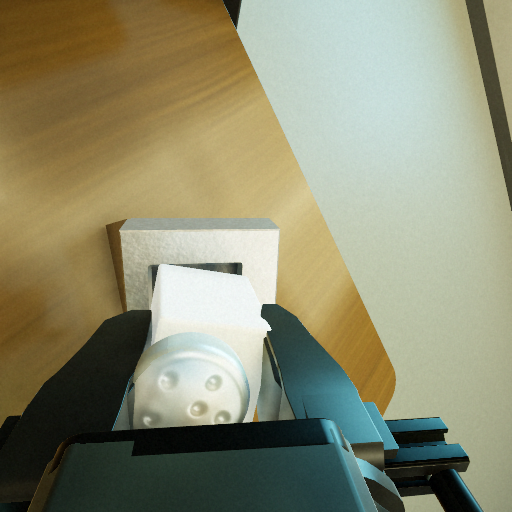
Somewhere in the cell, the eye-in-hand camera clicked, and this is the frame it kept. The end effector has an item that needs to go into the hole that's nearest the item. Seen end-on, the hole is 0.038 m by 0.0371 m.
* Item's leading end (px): (196, 312)

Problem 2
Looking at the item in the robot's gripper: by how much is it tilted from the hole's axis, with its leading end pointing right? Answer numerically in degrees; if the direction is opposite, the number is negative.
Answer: -0.9
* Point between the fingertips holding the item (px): (204, 334)
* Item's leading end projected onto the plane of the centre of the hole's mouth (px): (196, 305)

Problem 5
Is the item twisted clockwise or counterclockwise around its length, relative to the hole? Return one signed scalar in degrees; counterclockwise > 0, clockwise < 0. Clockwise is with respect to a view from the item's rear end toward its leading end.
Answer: -10.7

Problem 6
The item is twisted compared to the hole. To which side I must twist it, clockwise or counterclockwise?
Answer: Counterclockwise
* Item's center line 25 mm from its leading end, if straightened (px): (198, 347)

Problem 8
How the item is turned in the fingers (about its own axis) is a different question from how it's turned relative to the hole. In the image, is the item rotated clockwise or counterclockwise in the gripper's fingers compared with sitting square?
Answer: clockwise
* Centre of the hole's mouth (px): (195, 306)

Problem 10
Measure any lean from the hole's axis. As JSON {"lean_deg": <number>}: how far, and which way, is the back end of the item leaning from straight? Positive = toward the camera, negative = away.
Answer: {"lean_deg": 9.3}
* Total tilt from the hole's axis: 9.4°
